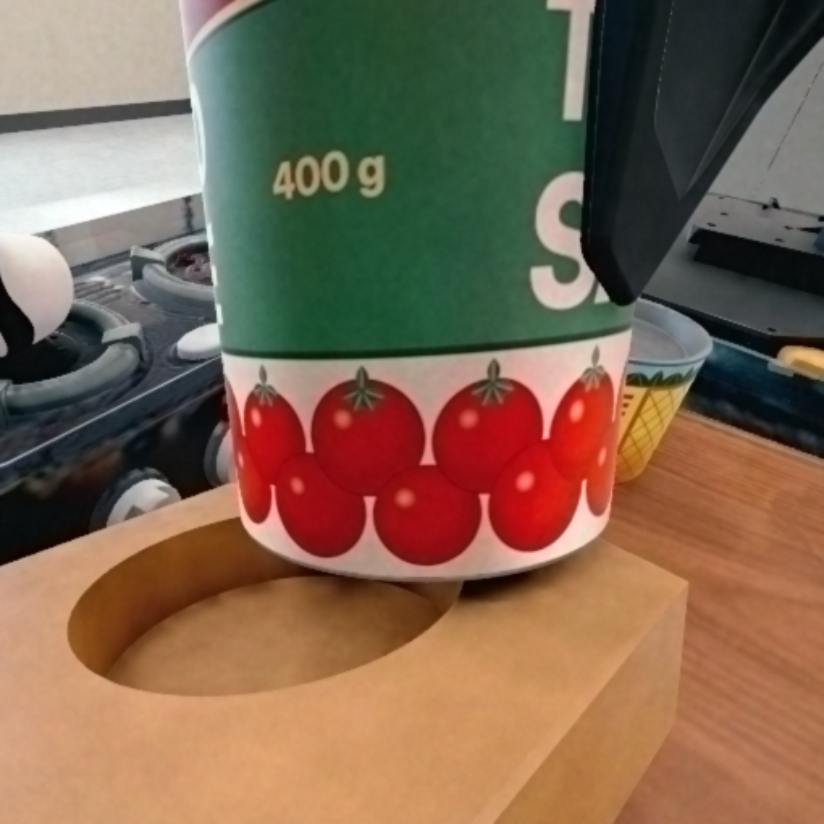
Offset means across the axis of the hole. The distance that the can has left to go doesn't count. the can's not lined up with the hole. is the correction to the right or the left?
to the left

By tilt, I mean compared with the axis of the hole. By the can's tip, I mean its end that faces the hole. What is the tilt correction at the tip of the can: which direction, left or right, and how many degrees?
Right, 4°

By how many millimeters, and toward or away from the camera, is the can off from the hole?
10.2 mm away from the camera.

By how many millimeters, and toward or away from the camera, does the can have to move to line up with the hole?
10.2 mm toward the camera.

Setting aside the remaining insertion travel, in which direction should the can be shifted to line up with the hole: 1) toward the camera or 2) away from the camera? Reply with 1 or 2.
1
